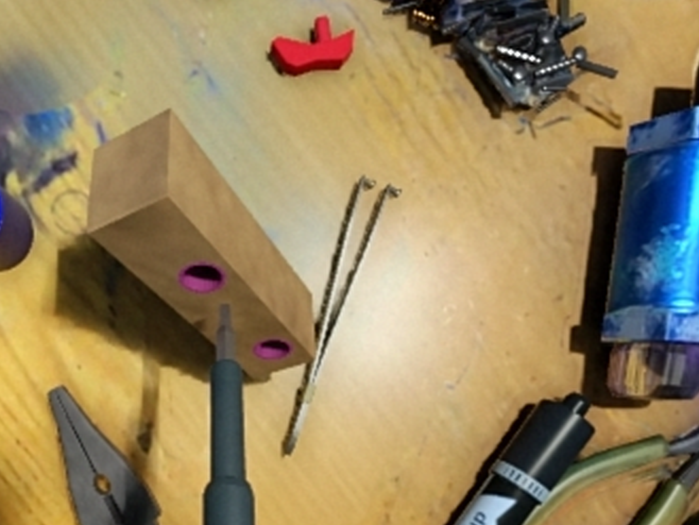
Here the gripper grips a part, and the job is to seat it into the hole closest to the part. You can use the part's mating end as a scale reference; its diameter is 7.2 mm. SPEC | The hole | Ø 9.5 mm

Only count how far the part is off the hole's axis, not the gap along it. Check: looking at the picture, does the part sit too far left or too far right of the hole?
Too far right

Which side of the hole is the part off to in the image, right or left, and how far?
Right, 5.3 mm

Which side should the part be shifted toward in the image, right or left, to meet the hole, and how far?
Left, 5.3 mm

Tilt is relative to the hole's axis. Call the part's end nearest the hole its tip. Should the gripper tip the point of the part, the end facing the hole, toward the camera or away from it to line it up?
Toward the camera

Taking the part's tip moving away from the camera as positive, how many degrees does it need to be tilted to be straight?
-4°
